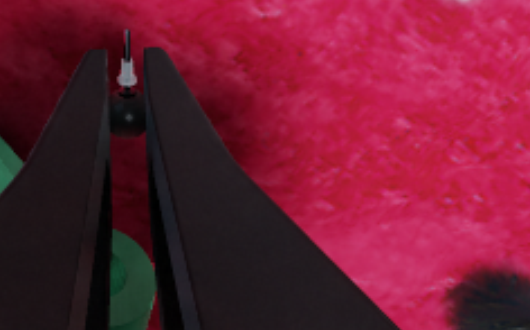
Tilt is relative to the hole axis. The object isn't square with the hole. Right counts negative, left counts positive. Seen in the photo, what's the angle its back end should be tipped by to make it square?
-11°
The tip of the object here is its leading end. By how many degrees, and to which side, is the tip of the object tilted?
11° to the right
